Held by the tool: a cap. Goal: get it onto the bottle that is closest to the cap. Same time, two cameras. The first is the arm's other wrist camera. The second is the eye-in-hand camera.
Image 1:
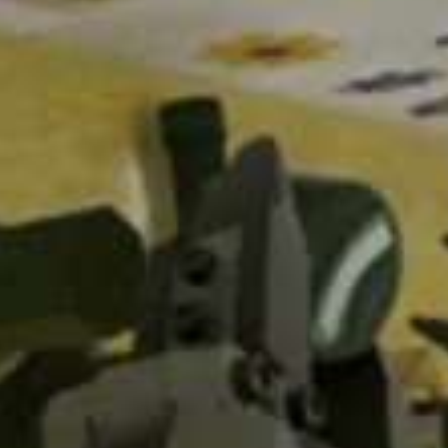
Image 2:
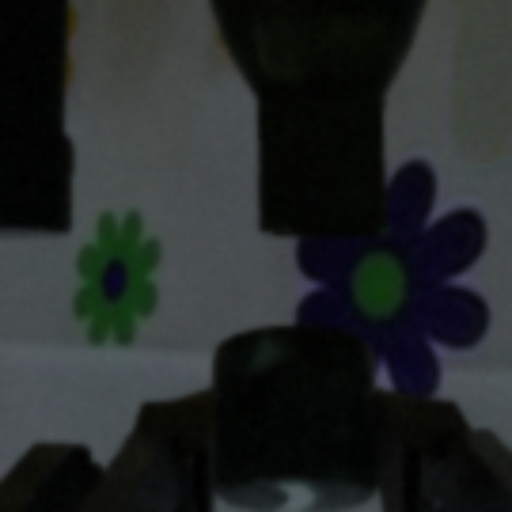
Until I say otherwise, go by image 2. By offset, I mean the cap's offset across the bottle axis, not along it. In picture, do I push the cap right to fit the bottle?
Yes
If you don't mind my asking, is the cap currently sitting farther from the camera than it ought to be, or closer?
farther
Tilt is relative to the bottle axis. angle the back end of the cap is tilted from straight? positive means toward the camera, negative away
+20°
